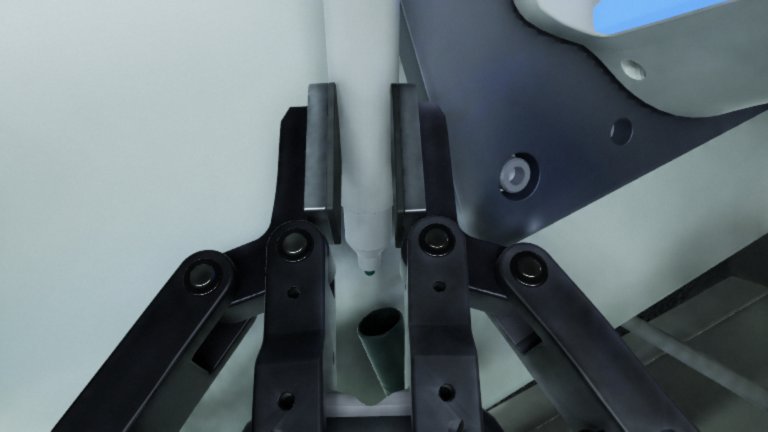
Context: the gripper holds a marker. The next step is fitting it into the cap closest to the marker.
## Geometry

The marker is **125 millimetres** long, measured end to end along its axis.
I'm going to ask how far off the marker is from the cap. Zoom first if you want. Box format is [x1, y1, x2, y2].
[290, 220, 450, 380]
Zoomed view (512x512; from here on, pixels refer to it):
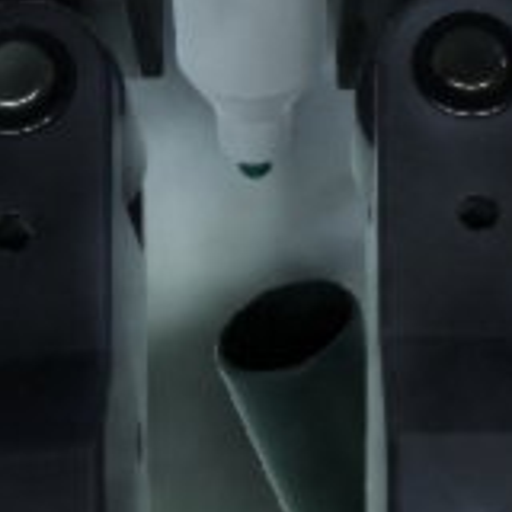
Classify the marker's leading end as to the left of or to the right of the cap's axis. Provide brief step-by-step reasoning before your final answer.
Leading end at (255, 173), cap at (286, 325)
Gap along the axis ≈ 17.9 mm
Pushed straight in, it lands at (311, 307)
Its miss has a component of 29.9 px right
Scale that way ≈ 9.13 px/mm
Offset = 29.9 / 9.13 = 3.3 mm
Final answer: right
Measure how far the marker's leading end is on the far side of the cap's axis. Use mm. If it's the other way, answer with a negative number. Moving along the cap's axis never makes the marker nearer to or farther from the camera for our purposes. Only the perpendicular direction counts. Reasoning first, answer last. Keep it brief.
Leading end at (255, 173), cap at (286, 325)
Gap along the axis ≈ 17.9 mm
Pushed straight in, it lands at (311, 307)
Its miss has a component of 6.8 px to the far side
Scale that way ≈ 4.94 px/mm
Offset = 6.8 / 4.94 = 1.4 mm
Final answer: 1.4
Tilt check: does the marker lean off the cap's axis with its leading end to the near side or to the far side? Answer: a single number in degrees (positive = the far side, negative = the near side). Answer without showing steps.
16
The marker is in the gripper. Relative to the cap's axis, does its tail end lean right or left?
right
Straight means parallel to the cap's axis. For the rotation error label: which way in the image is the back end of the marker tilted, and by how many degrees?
Right, 16°
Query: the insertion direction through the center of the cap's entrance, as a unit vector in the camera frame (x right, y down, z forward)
[0.33, 0.87, 0.36]
